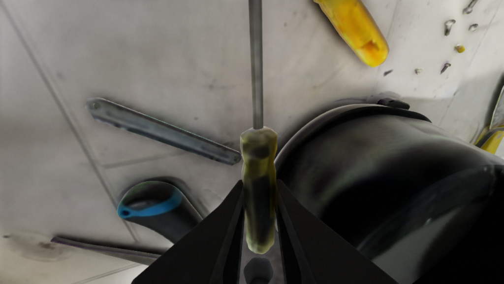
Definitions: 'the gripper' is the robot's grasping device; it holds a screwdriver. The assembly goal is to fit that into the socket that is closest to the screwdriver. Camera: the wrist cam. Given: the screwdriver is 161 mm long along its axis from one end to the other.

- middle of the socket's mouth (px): (258, 271)
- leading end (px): (260, 245)
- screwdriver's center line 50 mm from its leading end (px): (258, 190)
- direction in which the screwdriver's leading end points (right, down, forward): [0.04, 0.90, 0.43]
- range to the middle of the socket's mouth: 18.1 cm
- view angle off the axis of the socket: 26°
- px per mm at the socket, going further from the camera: 1.4
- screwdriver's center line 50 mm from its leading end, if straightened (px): (258, 194)
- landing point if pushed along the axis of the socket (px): (261, 269)
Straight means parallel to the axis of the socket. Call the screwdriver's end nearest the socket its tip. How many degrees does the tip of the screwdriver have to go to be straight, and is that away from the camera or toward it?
4°, away from the camera
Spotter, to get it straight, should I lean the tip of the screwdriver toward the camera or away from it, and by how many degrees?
Away from the camera, 4°
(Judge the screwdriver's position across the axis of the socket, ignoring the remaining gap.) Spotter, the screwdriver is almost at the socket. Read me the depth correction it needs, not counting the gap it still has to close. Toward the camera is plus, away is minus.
+1.5 mm
